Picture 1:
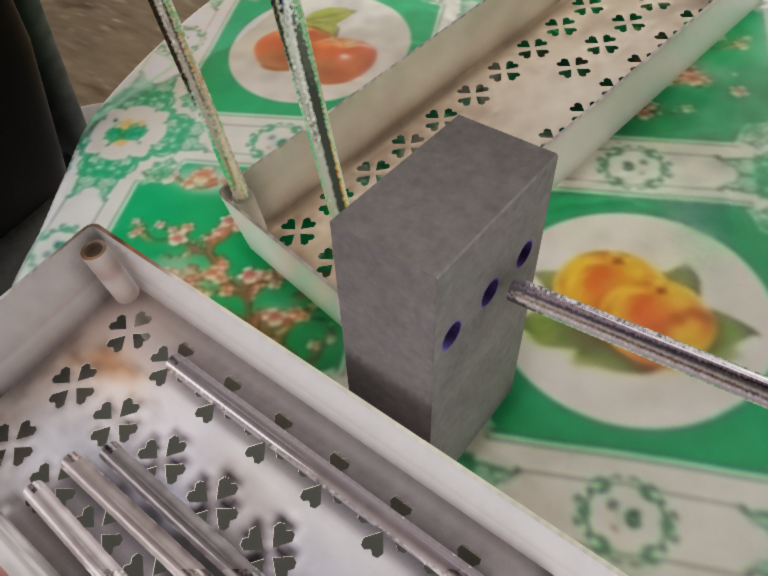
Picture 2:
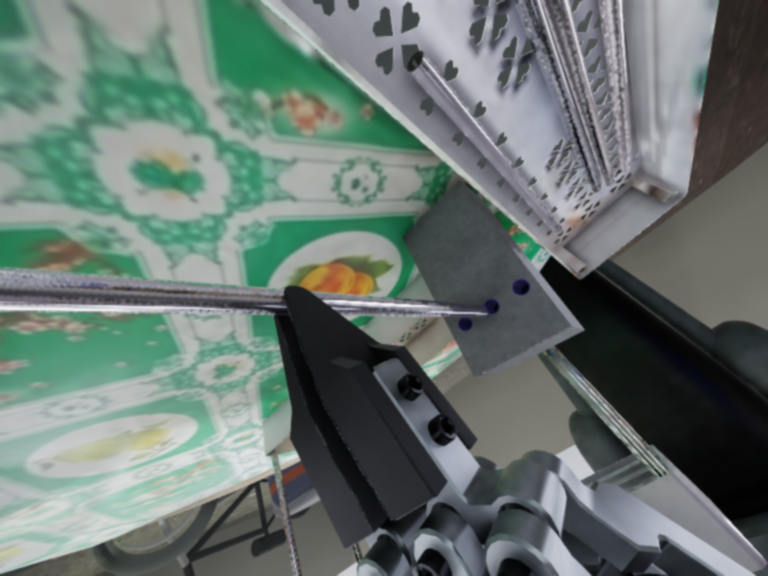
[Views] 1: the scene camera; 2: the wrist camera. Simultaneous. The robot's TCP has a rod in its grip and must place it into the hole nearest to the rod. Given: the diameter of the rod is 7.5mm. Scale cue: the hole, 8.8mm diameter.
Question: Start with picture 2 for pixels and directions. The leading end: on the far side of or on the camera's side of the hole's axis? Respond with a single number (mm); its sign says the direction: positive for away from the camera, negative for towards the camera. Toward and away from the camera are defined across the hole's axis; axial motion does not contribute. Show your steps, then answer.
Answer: Picture 2: leading end at [481, 311], hole at [491, 306]
Picture 1: leading end at [512, 288], hole at [489, 292]
Let g be the gap along the axis, d the offset away from picture 2's camera, and s the offset downward in picture 2
s ≈ 3.9 mm
In picture 2 it looks 4.4 mm out along the axis: 0.41 g + 0.91 d - 0.02 s = 4.4
In picture 1 it looks 5.3 mm out along the axis: 0.95 g + 0.3 d - 0.02 s = 5.3
Solving: g = 4.8 mm, d = 2.8 mm
=> +2.8
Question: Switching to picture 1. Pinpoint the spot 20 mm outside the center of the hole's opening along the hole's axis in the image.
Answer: [550, 324]
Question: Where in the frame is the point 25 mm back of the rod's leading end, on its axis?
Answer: [593, 321]
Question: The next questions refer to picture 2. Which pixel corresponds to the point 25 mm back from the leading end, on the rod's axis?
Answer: [460, 310]
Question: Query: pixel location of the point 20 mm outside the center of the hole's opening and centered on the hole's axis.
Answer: [476, 302]
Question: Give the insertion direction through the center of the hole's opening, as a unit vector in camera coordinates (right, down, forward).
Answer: [0.69, 0.16, 0.71]
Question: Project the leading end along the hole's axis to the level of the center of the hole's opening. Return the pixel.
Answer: [485, 311]
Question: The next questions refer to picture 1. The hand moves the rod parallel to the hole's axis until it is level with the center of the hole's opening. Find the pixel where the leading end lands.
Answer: [498, 281]
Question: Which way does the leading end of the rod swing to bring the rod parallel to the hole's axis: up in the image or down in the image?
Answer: up
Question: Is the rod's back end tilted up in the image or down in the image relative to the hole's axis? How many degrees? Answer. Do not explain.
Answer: 5 degrees up
